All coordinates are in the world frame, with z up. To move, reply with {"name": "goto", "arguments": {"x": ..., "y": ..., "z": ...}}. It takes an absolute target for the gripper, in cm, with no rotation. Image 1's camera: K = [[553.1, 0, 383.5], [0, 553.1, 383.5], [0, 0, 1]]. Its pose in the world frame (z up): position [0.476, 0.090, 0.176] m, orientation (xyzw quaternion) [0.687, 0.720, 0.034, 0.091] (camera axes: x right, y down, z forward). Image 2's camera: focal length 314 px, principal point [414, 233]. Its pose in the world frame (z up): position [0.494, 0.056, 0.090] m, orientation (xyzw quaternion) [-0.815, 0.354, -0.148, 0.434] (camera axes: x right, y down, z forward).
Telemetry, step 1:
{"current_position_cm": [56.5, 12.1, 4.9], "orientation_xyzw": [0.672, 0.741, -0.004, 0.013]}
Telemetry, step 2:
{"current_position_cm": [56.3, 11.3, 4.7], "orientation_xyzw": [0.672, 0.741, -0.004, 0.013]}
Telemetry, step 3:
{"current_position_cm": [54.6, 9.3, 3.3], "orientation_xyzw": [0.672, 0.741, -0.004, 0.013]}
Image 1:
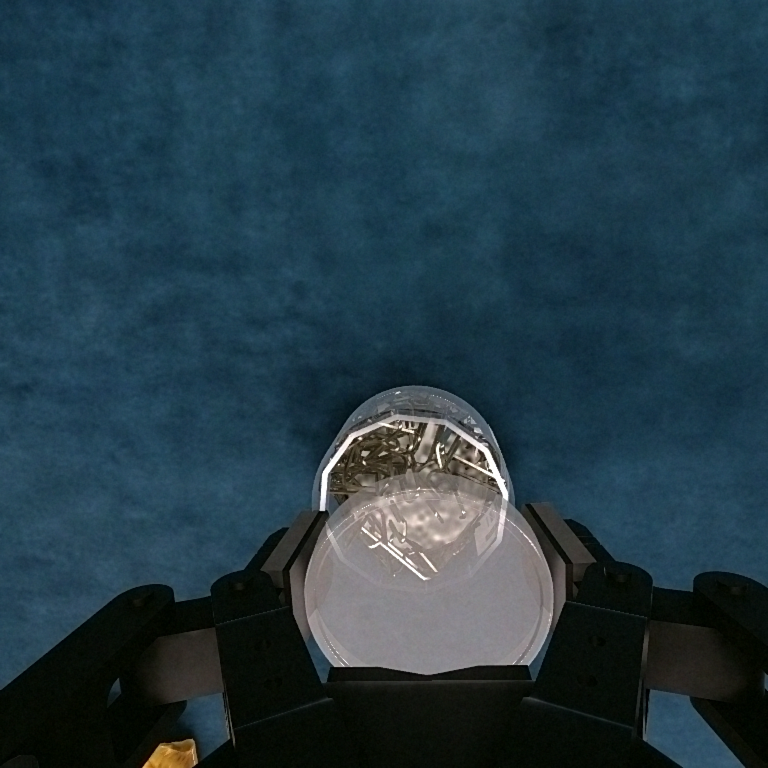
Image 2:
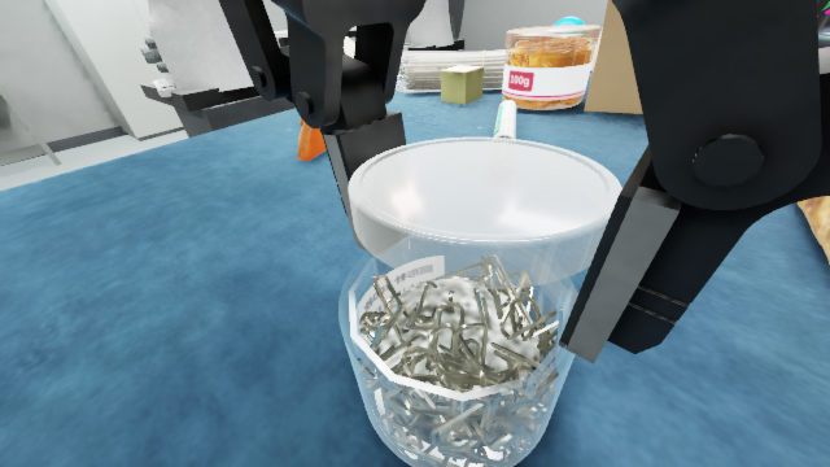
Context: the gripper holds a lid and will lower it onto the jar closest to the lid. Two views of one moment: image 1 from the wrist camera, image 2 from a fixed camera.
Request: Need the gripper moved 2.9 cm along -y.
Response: {"name": "goto", "arguments": {"x": 54.6, "y": 6.4, "z": 3.3}}
